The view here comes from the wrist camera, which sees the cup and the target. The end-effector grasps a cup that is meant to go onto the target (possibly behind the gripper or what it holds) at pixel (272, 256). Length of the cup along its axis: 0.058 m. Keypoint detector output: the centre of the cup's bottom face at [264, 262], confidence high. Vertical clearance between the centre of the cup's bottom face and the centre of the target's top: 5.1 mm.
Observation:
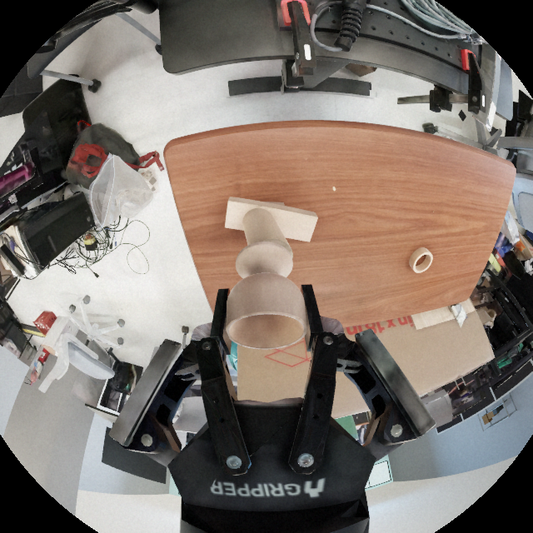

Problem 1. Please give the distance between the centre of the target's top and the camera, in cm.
16.2 cm
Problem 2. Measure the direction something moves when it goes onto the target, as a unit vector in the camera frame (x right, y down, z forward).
[-0.02, -0.59, 0.81]
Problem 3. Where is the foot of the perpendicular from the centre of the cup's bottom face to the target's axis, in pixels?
[272, 260]
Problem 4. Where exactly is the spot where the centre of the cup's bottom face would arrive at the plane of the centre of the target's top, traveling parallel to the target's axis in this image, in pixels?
[264, 258]
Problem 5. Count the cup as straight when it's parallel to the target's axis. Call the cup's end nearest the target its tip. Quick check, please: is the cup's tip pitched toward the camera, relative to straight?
Yes
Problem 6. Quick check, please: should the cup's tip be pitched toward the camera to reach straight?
No
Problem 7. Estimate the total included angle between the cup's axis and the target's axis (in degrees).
9.0
